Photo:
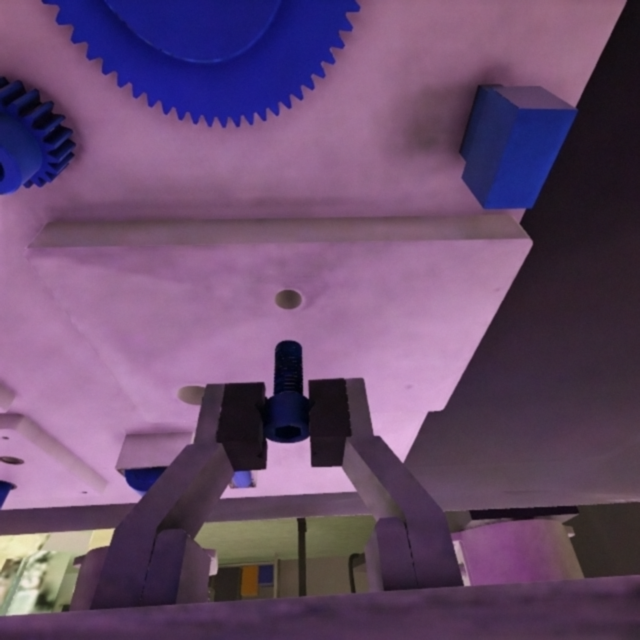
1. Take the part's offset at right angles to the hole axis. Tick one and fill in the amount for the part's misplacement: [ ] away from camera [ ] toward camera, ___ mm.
Away from camera, 2 mm
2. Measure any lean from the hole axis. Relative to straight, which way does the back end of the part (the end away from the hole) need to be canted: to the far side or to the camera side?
Far side
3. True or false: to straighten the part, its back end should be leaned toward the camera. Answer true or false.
false
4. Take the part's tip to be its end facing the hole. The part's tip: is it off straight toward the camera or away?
Away, by 2°.
